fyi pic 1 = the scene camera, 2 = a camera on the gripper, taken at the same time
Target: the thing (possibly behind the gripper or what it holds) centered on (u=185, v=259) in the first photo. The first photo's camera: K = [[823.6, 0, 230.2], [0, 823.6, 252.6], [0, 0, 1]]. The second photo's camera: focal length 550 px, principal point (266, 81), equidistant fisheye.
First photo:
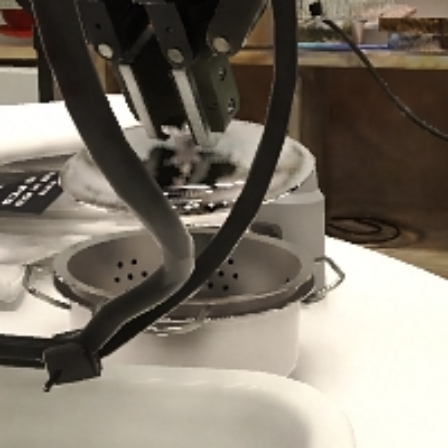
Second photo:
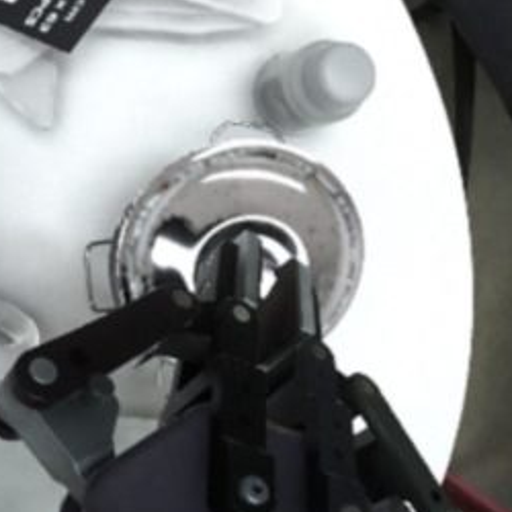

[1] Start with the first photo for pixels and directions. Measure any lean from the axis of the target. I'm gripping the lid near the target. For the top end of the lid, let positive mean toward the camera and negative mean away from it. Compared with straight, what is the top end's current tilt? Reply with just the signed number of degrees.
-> 10
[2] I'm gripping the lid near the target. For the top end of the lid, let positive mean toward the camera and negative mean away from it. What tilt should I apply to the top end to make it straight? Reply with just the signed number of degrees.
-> -10
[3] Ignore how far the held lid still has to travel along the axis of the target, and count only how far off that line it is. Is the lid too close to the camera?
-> No.
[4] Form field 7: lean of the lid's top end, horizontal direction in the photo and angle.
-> Left, 4°
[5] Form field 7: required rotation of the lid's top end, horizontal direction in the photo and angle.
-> Right, 4°
